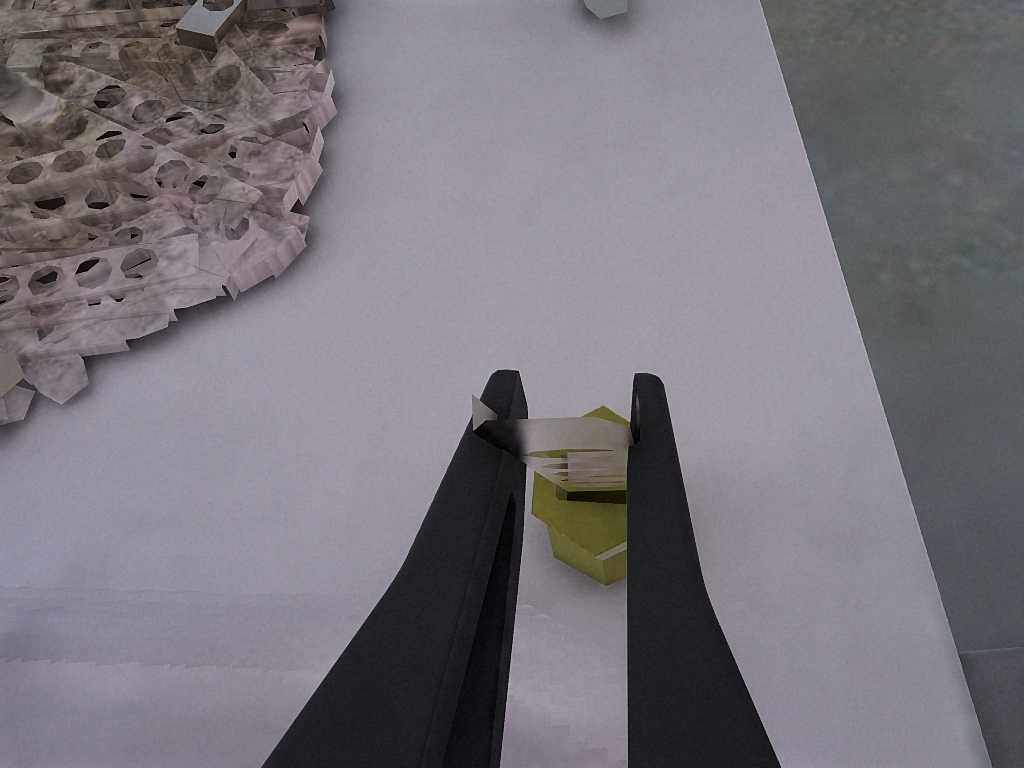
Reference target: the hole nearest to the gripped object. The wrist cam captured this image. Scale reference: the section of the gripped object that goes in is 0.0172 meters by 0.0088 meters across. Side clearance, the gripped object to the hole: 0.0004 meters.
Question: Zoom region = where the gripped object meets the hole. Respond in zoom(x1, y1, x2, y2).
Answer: zoom(530, 360, 700, 530)
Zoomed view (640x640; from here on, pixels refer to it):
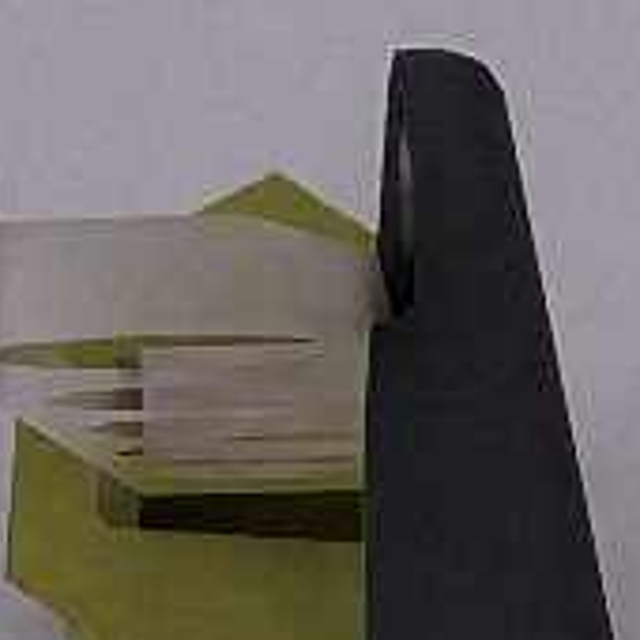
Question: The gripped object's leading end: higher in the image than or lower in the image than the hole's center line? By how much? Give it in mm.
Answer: higher, 1 mm
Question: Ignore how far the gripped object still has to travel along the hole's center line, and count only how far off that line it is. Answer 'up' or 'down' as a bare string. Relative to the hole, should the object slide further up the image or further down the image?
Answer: down
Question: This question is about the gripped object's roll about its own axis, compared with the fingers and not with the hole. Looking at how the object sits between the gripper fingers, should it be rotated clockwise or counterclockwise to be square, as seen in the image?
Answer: Clockwise
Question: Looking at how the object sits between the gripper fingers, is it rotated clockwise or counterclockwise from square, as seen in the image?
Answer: Counterclockwise
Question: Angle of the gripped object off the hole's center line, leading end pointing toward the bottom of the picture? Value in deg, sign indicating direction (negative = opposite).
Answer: -1
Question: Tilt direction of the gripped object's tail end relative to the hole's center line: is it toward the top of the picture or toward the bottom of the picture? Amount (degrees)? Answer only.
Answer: down, 1 deg
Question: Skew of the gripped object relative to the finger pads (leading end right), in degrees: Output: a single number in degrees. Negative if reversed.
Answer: 0
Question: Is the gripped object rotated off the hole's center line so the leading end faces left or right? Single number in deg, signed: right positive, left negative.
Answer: 1
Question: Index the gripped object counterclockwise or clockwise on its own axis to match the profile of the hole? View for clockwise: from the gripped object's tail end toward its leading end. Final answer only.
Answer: clockwise
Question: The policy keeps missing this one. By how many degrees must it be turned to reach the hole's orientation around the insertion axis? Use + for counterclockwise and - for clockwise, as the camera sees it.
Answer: -5°
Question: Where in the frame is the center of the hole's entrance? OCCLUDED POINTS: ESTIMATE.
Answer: (260, 450)
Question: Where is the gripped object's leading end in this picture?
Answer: (289, 418)
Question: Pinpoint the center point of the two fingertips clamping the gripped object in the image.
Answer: (184, 112)
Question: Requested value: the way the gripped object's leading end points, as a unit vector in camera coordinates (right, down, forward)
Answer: [0.14, 0.18, 0.97]
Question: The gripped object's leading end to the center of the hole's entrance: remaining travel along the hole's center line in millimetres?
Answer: Can't tell exactly when looking along the axis: about 0 to 20 mm. A look from the side would settle it.
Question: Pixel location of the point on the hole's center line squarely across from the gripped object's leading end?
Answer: (251, 434)
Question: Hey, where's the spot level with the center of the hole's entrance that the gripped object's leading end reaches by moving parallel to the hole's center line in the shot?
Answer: (296, 435)
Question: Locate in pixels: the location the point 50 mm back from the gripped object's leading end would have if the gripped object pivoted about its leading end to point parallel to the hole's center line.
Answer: (235, 284)
